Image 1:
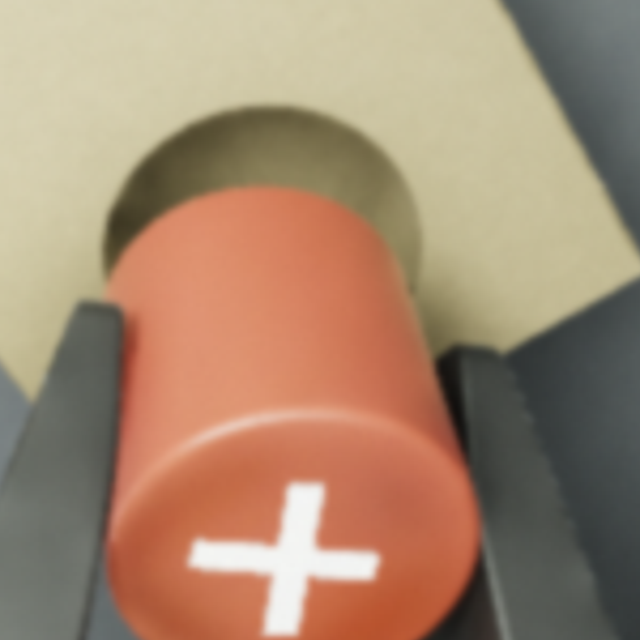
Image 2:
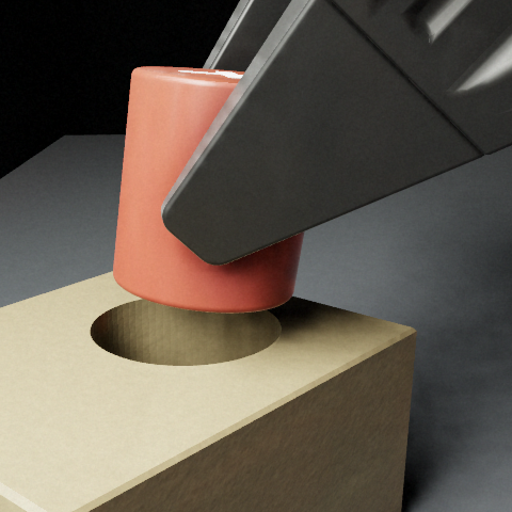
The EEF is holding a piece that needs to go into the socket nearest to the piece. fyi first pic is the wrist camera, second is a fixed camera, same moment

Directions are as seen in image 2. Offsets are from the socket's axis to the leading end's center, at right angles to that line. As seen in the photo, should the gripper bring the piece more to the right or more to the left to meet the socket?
It should bring it more to the left.
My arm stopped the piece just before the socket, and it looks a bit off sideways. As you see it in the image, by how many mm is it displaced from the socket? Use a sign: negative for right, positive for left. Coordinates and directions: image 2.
-2.9 mm
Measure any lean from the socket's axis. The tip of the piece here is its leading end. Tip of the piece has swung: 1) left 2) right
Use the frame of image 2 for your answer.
1
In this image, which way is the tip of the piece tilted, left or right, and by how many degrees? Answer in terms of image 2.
Left, 7 degrees
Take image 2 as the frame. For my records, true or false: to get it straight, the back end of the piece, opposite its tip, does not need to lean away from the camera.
True
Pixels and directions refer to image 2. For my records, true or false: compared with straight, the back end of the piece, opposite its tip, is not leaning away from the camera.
False
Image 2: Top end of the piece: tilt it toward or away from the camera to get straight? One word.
toward
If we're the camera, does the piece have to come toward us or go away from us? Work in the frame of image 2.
away from us
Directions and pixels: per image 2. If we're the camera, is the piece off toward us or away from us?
toward us
